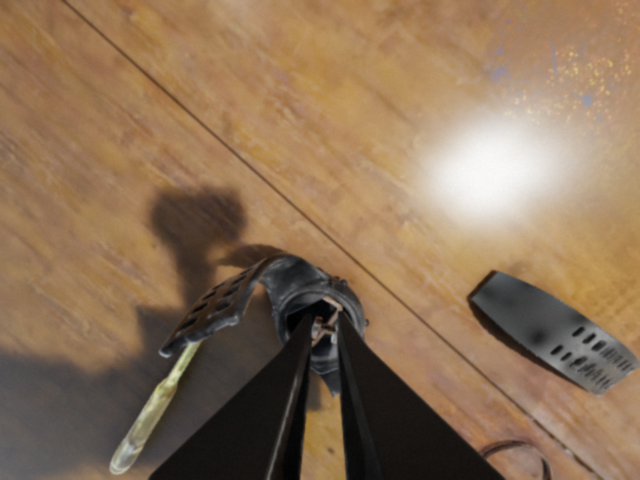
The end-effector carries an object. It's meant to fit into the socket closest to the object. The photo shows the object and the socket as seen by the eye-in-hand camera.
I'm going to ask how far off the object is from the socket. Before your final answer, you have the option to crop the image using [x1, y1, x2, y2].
[230, 240, 390, 400]
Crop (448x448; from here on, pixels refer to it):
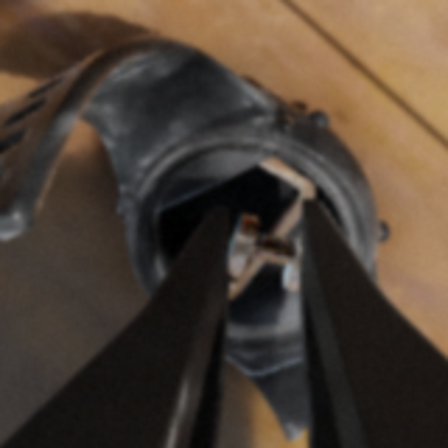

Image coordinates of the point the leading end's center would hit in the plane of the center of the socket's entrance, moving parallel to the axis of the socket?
(272, 233)

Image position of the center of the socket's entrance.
(245, 245)

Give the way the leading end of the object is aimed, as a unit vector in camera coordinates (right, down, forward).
[0.03, -0.53, 0.85]

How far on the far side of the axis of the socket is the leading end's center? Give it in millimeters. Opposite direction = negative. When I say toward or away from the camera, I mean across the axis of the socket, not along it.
-3.6

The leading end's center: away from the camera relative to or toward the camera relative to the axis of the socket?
Toward

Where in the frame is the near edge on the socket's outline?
(263, 154)

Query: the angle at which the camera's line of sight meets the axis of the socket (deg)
32.7°

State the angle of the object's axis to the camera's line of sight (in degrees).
53.3°

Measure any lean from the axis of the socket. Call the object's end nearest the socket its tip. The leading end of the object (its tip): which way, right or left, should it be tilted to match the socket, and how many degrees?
Right, 8.0°

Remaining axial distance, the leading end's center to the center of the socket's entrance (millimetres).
3.5 mm

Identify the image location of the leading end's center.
(270, 244)

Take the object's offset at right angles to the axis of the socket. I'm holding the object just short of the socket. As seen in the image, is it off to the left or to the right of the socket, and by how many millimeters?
To the right, 4.3 mm

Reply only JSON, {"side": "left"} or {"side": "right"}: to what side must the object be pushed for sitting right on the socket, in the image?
{"side": "left"}

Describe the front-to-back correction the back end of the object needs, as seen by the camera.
Leaning toward the camera
